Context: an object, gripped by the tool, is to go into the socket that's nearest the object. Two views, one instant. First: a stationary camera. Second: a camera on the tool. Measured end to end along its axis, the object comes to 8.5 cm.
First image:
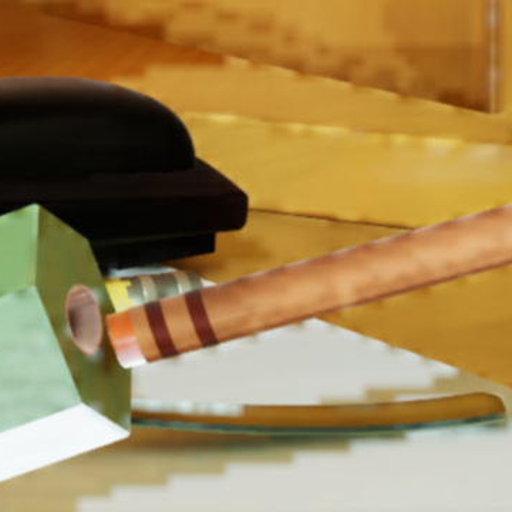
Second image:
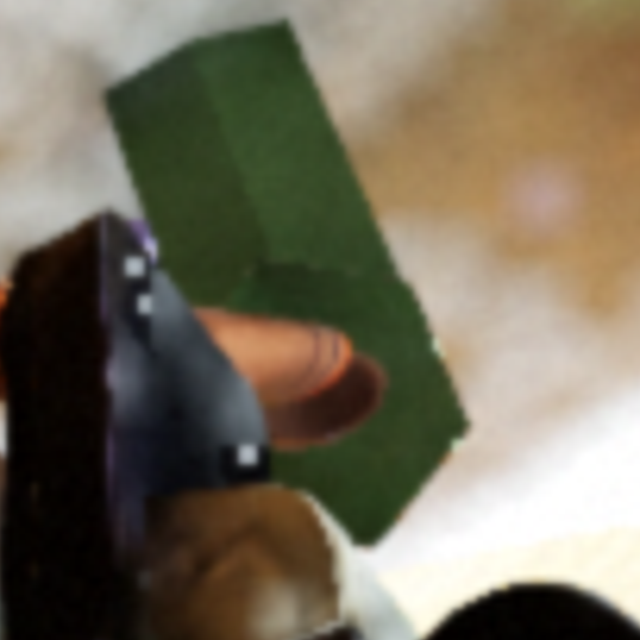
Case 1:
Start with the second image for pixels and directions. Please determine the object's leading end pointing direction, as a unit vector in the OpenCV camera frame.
[0.43, 0.22, 0.87]
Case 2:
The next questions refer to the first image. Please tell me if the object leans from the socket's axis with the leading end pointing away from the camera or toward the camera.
Toward
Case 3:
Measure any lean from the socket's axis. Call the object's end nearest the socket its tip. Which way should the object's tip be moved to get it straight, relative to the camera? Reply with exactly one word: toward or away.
away
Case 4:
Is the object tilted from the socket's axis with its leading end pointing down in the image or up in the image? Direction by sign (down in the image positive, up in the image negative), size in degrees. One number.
-4
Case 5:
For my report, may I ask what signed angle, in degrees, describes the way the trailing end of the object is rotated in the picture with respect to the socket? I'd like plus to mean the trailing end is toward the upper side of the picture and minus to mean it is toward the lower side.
-4°
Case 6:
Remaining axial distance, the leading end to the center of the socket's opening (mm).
2 mm
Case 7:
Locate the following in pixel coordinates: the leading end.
(112, 342)
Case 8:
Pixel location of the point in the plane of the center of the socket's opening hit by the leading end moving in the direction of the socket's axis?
(97, 348)
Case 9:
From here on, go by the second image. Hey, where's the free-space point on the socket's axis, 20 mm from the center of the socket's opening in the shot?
(307, 403)
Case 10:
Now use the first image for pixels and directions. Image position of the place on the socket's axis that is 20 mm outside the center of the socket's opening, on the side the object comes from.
(236, 265)
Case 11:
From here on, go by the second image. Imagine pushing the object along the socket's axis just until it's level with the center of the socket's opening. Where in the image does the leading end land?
(298, 365)
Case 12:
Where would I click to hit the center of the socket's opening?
(316, 400)
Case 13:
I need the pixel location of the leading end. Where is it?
(297, 365)
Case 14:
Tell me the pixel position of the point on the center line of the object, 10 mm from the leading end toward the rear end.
(263, 362)
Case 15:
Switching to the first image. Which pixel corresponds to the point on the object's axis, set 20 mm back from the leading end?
(272, 298)
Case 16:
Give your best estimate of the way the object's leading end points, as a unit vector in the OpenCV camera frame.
[-0.96, 0.26, -0.01]
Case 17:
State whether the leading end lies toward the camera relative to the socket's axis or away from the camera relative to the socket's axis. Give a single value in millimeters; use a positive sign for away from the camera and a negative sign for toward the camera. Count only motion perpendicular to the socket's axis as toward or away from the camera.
1
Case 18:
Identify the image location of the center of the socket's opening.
(84, 319)
